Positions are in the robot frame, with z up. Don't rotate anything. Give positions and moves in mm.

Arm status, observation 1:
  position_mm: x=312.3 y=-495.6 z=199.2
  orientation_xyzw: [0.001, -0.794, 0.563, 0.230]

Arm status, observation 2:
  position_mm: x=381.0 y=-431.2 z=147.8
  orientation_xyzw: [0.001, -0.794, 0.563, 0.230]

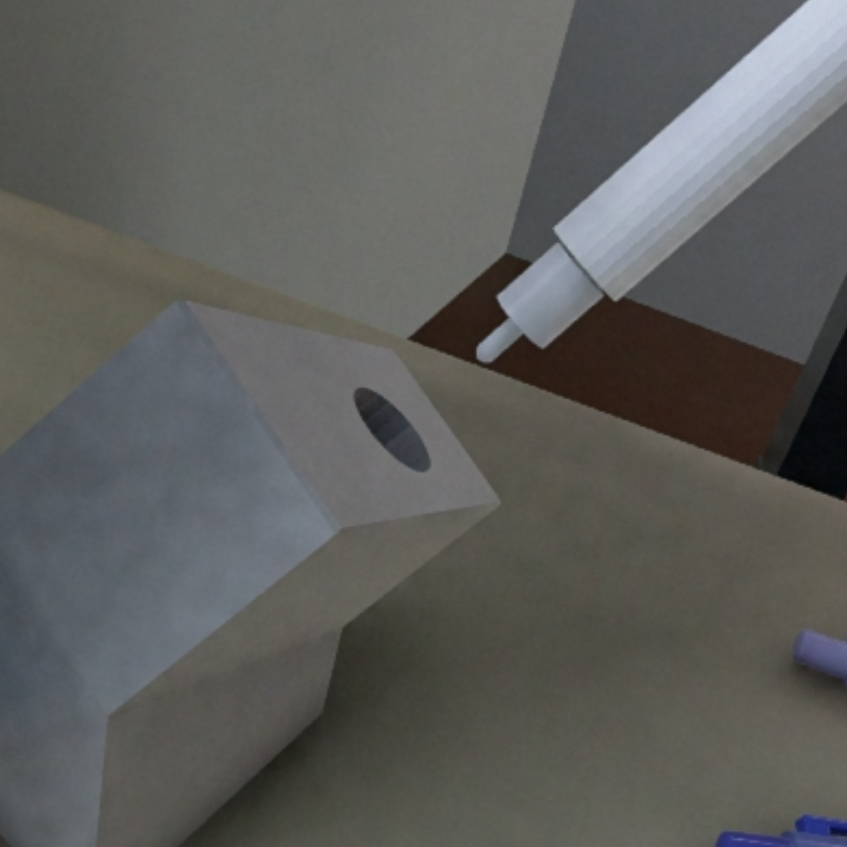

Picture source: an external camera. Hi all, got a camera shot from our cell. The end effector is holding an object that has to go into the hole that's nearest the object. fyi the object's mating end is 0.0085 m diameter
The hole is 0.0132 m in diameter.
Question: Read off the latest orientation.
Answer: [0.001, -0.794, 0.563, 0.230]
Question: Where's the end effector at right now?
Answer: x=381.0 y=-431.2 z=147.8
